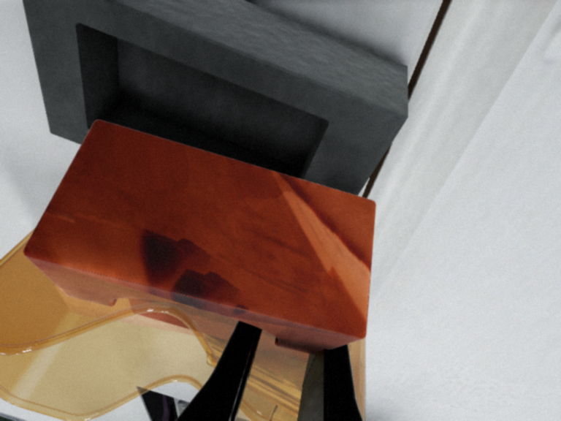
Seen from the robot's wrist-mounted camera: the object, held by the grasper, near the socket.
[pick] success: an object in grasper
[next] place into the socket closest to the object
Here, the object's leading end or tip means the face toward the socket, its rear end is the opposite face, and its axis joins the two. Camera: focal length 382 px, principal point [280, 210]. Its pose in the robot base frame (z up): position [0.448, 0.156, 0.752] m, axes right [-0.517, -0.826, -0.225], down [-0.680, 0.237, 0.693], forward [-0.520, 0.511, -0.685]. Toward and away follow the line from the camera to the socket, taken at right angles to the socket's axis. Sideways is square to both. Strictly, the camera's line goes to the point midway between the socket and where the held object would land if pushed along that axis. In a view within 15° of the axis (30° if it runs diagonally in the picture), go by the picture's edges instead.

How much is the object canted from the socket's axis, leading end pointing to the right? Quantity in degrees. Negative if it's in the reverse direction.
-9
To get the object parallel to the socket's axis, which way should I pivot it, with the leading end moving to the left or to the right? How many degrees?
right, 9 degrees
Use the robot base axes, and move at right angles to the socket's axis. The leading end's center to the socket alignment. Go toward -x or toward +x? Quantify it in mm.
+x, 13.9 mm
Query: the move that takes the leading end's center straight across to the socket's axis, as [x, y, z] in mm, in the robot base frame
[13.9, 7.4, 0.0]
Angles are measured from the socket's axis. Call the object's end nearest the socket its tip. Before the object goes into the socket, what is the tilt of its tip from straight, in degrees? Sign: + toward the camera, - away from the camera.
+13°
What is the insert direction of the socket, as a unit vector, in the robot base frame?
[0.00, 0.00, -1.00]
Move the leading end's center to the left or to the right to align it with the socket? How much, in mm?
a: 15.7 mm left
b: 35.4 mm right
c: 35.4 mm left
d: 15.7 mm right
a
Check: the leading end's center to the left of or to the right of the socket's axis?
right
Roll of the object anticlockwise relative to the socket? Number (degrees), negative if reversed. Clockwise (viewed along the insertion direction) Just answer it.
-1
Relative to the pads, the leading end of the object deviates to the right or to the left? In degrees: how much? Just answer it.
left, 1 degree
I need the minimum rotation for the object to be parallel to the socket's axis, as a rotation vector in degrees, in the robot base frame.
[7, 14, 0]
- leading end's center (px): [233, 193]
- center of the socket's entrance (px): [196, 125]
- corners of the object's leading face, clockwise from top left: [94, 115], [378, 200], [330, 247], [116, 189]
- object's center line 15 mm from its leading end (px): [217, 251]
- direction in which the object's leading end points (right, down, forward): [0.18, -0.86, 0.47]
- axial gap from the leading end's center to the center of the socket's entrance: 14.2 mm
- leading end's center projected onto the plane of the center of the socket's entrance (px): [250, 158]
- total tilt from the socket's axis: 16 degrees
